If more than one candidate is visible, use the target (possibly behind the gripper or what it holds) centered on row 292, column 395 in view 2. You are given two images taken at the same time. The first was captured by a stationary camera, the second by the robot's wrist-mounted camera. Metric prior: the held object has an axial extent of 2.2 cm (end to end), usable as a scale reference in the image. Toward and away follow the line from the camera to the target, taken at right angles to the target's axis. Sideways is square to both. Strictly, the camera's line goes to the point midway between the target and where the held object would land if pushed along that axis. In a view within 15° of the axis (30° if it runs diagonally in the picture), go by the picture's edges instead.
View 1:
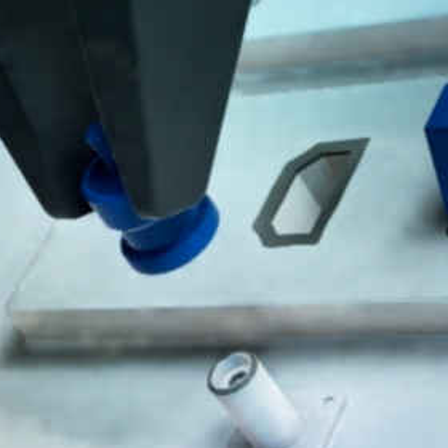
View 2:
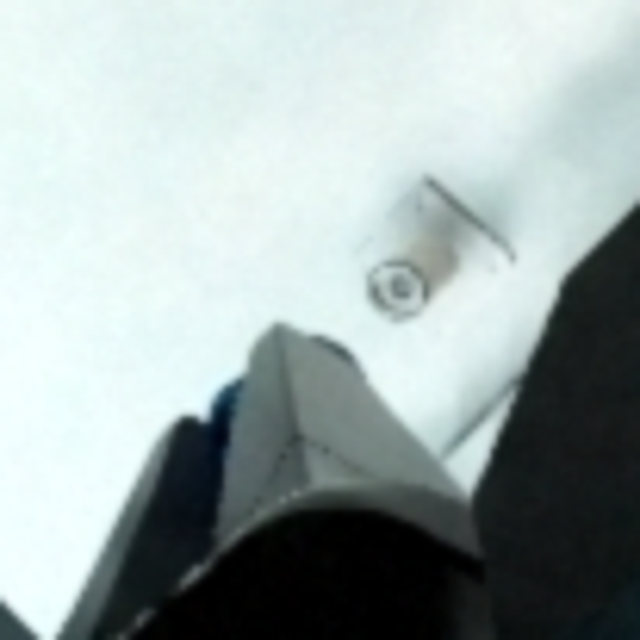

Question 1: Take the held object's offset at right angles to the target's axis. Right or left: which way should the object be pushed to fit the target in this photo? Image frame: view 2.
It should be pushed to the right.
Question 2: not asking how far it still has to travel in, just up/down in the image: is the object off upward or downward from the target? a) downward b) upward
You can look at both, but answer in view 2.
a
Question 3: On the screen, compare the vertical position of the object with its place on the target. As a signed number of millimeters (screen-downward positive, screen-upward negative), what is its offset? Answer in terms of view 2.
+5 mm
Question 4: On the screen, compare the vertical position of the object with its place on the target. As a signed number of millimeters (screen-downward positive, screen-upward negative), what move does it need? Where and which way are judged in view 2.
-5 mm
